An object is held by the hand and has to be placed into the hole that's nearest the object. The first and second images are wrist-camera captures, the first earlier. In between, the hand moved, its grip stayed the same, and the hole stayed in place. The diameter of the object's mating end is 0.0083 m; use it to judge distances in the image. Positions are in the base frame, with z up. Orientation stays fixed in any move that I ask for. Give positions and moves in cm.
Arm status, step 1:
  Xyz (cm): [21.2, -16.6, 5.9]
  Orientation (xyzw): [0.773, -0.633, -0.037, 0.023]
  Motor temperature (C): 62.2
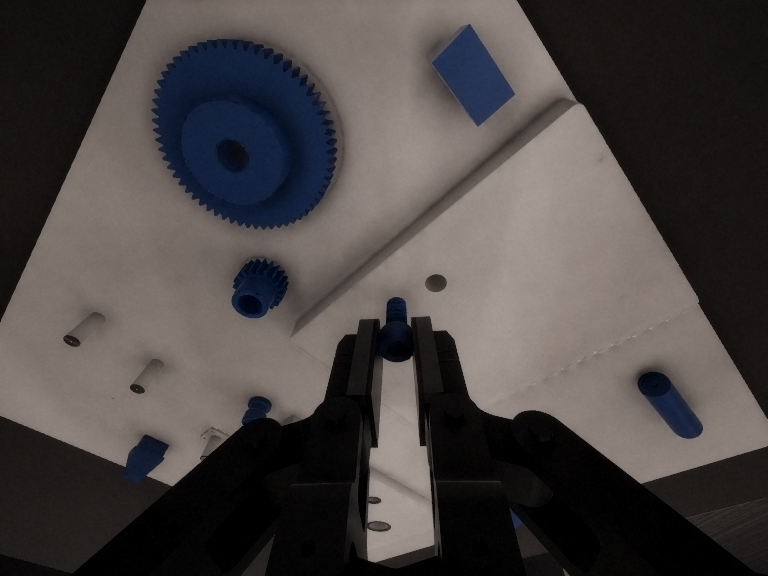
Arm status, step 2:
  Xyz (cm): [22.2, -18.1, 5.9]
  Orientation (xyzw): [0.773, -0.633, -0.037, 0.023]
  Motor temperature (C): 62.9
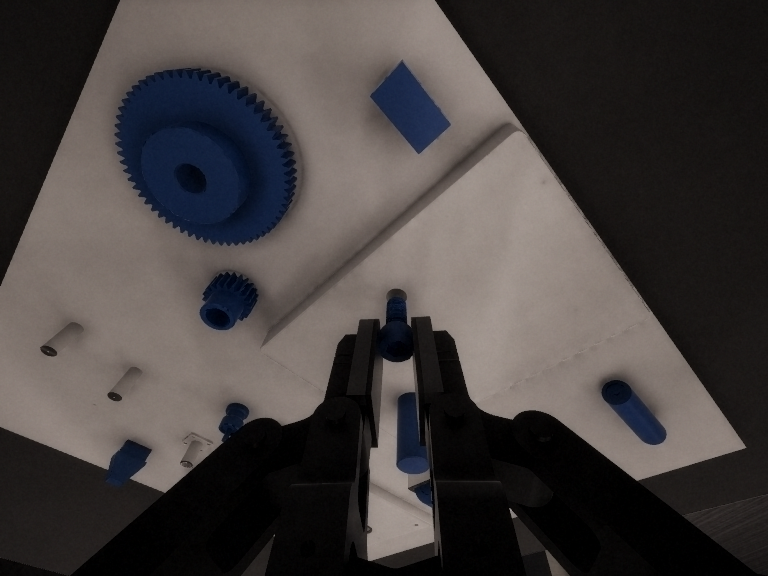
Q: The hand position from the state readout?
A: [22.2, -18.1, 5.9]

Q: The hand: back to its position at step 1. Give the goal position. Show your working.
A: Now at [22.2, -18.1, 5.9]
Move by [-1.0, 1.5, 0.0]
x: 22.2 - 1.0 = 21.2
y: -18.1 + 1.5 = -16.6
z: 5.9 + 0.0 = 5.9
So: [21.2, -16.6, 5.9]

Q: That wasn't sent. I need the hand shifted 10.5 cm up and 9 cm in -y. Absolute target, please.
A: [22.2, -27.1, 16.4]
